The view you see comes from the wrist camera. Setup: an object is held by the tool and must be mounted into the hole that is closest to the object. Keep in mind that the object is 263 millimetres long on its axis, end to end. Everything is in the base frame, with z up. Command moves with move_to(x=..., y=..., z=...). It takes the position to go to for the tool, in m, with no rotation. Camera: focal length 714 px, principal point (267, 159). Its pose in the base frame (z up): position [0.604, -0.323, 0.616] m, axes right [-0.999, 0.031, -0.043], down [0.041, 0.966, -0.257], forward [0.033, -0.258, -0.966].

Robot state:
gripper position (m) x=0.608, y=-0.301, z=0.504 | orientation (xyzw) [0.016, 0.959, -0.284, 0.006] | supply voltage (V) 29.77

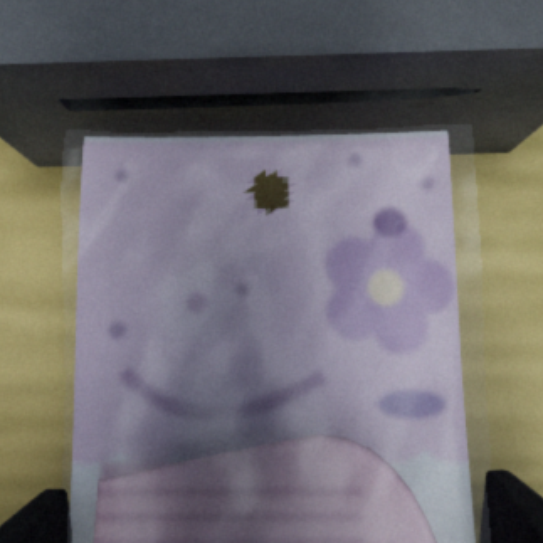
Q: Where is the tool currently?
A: x=0.608, y=-0.301, z=0.504
